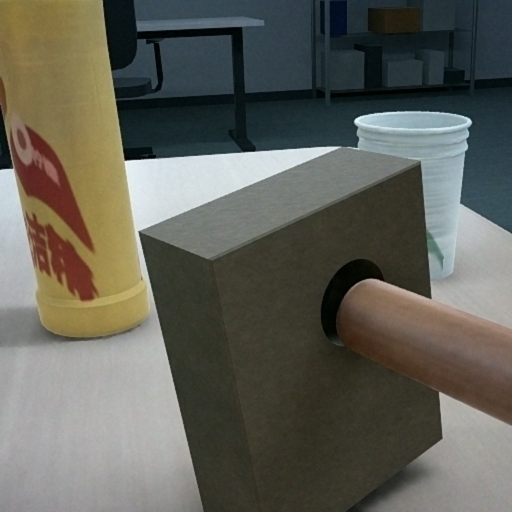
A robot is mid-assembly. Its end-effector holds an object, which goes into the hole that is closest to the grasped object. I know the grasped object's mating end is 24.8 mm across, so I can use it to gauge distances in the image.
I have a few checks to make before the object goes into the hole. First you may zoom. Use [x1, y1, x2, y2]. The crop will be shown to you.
[212, 160, 512, 460]
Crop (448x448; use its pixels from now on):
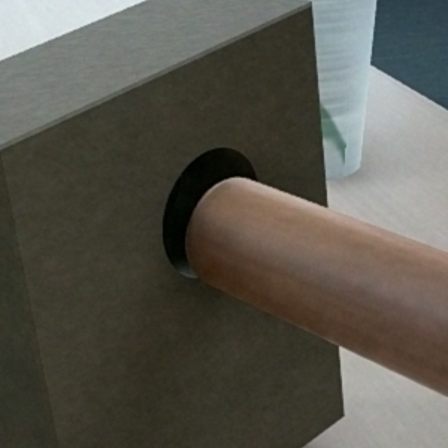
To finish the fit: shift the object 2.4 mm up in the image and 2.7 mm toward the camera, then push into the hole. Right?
Yes. It's already straight, so go ahead.
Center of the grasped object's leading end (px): (221, 228)
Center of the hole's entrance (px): (212, 213)
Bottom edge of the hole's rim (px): (187, 276)
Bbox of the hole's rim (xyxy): [162, 147, 258, 277]
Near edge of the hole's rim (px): (168, 196)
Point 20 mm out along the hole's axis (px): (279, 239)
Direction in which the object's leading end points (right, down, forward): [-0.61, -0.24, 0.75]
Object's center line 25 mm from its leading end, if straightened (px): (308, 262)
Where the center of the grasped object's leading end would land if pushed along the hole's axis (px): (215, 226)
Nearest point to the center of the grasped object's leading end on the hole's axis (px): (218, 215)
